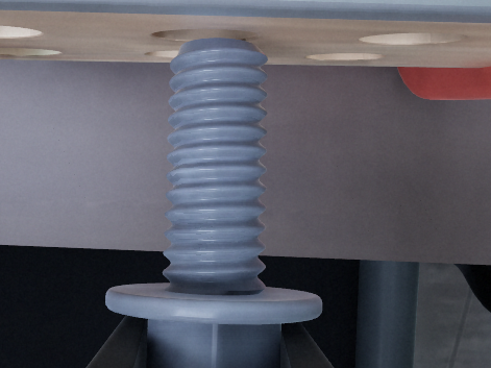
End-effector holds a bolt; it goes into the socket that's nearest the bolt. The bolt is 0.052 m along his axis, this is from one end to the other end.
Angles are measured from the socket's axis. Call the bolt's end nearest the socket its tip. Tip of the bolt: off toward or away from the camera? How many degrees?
Away, 10°
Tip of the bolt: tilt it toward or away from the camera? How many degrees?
Toward, 10°
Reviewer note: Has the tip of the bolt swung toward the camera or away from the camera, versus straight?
The tip has swung 10° away from the camera.
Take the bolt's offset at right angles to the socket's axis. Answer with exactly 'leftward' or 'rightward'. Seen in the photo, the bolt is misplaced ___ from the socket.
rightward
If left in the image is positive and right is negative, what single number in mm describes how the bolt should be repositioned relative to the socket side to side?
+3 mm
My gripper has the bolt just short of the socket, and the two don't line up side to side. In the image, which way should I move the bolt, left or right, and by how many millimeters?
Left, 3 mm
